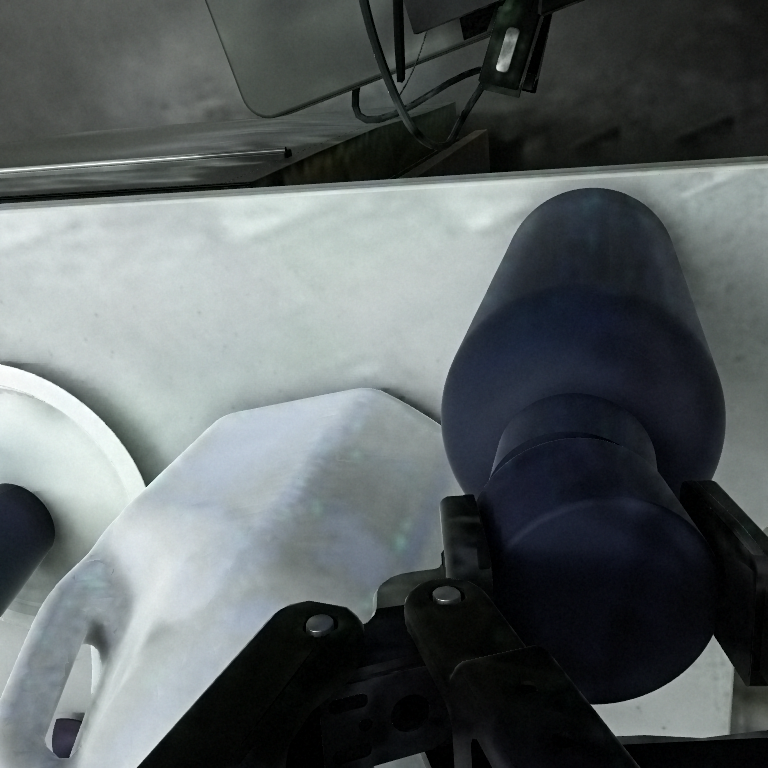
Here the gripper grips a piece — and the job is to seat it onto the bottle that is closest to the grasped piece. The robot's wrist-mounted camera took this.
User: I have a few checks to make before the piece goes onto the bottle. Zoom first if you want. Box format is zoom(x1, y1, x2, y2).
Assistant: zoom(410, 300, 750, 640)
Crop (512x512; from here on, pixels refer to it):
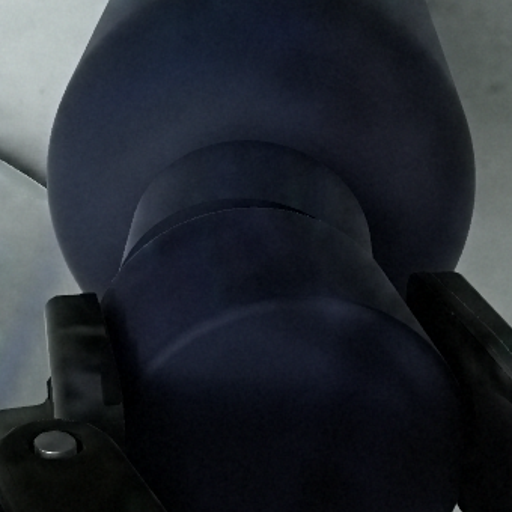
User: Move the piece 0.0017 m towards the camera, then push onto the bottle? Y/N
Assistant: No. Swing the piece's tail end 13° left and 3° away from the camera, pivoting on its leading end. Then make that move, and push it straight on.
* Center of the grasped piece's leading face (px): (243, 348)
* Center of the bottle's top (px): (242, 317)
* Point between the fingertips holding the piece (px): (247, 345)
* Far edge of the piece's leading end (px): (235, 481)
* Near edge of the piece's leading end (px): (251, 204)
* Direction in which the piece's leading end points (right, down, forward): [0.01, -0.32, 0.95]
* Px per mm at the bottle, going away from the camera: 6.3
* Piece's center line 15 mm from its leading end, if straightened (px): (238, 410)
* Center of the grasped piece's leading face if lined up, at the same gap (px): (241, 337)
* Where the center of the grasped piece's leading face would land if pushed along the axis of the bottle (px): (244, 328)
